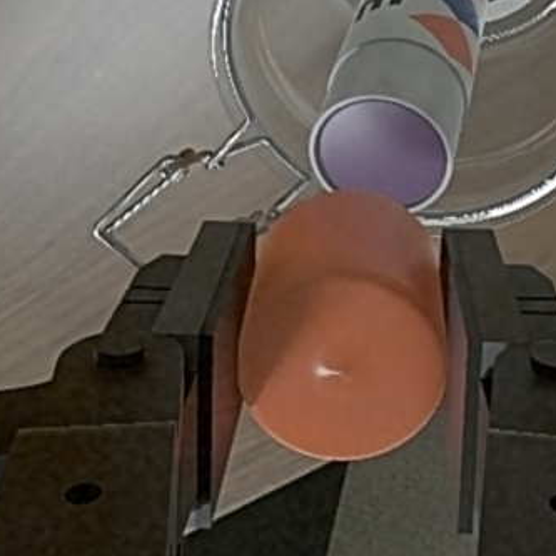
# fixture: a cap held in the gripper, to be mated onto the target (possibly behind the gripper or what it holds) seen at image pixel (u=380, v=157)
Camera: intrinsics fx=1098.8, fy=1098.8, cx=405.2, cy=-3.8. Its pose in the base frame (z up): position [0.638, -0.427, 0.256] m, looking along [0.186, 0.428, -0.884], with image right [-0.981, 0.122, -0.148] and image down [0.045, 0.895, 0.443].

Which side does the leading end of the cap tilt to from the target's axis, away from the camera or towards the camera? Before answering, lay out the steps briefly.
Leading end at (348,275)
20 mm back along its center line: (343,350)
If it were straight, that would be at (318,378)
The difference has a component of 29.3 px towards the camera
At about 5.6 px/mm, that's 29.3 / 5.6 = 5.2 mm
Its rear end leans asin(5.2 / 20) = 15° that way, so its leading end points away from the camera
Final answer: Away
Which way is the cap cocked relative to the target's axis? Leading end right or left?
Left
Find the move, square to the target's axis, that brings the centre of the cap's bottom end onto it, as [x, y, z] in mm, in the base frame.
[0.5, 0.1, 0.0]
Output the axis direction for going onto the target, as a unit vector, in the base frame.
[0.00, 0.00, -1.00]
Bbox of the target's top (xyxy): [308, 95, 453, 216]
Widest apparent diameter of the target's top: 146 px
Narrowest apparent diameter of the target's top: 118 px
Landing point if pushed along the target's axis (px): (382,156)
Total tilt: 16°
